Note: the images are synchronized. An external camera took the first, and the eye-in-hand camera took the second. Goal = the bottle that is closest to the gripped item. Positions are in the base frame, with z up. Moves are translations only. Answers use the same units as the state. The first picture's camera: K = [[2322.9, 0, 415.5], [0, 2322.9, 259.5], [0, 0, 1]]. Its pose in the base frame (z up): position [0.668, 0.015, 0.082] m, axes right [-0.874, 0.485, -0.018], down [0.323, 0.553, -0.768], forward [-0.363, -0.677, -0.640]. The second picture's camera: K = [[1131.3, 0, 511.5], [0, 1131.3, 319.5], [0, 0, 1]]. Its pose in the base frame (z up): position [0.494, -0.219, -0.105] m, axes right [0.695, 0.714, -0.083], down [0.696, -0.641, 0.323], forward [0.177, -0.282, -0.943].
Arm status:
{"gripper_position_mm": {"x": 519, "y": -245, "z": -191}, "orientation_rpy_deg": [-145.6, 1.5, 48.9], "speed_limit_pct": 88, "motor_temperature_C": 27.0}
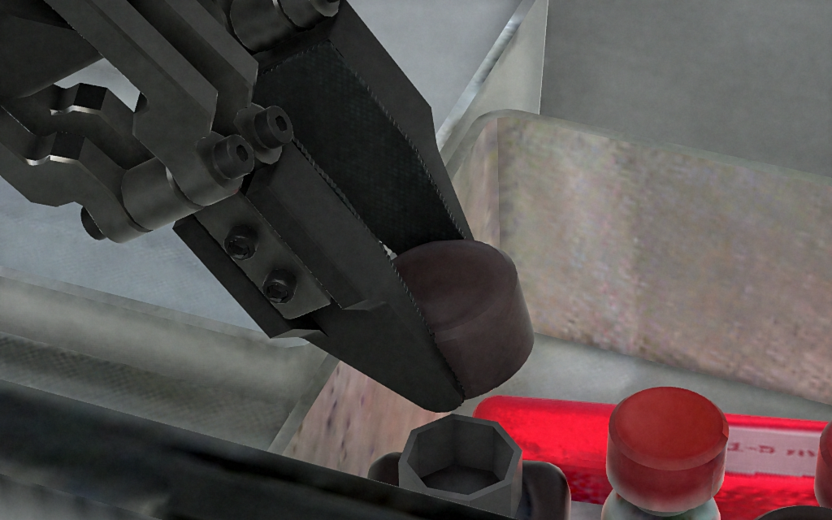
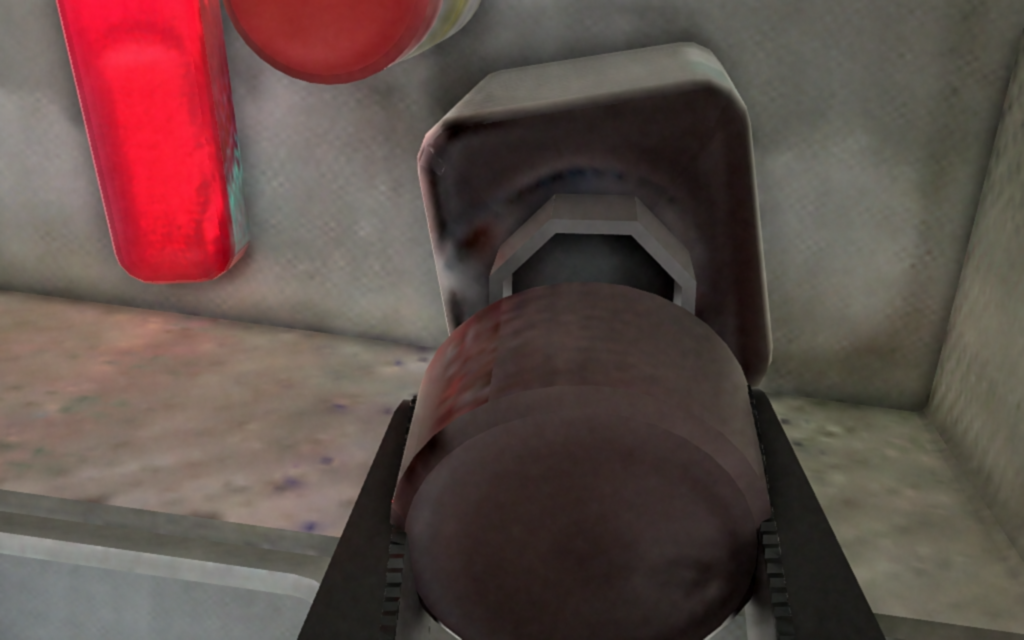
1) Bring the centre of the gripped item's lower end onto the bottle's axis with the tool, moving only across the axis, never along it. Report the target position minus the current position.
{"x": 0, "y": 0, "z": 0}

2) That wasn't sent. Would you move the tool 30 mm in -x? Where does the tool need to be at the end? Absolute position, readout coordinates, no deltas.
{"x": 489, "y": -245, "z": -191}

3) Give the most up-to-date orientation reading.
[-145.6, 1.5, 48.9]
